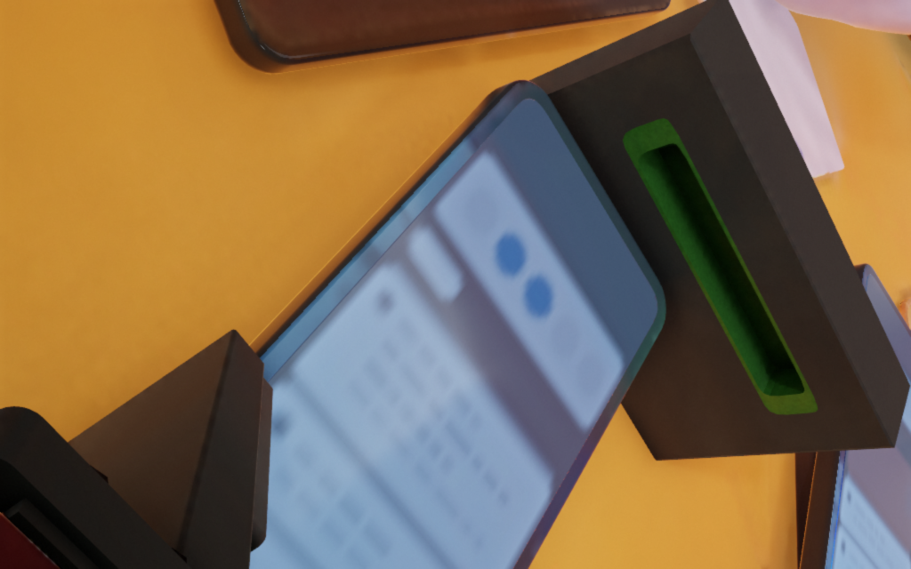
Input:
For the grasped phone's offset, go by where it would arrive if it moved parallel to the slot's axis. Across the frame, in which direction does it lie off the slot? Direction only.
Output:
left
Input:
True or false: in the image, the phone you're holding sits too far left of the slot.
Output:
True
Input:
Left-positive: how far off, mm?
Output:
34.6 mm
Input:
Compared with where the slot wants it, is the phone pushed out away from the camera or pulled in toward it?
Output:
Pulled in
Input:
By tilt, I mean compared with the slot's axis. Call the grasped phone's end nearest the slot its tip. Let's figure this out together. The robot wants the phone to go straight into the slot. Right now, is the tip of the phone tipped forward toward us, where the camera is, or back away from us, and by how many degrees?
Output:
Forward toward us, 4.8 degrees.
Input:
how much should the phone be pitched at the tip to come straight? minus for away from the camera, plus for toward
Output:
-4.8°
